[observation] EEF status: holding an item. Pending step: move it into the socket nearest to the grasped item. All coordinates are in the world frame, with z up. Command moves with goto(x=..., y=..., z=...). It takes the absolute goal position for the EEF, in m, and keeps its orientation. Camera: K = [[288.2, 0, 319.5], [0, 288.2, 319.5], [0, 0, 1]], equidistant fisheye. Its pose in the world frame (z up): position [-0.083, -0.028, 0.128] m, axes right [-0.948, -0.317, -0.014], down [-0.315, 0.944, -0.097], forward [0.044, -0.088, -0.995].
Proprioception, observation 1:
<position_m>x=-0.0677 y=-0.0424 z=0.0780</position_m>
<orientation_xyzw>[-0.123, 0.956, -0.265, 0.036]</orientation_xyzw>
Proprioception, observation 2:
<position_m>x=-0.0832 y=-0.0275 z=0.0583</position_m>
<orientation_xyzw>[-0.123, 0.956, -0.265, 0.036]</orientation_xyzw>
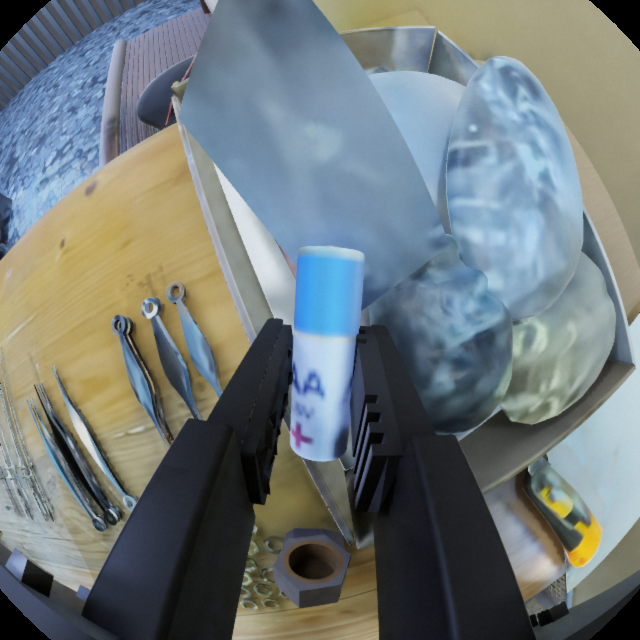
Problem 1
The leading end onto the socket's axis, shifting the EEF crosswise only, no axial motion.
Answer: goto(x=-0.0837, y=-0.0271, z=0.0600)
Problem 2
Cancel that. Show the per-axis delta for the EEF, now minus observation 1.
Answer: x=-0.0155 y=0.0149 z=-0.0197
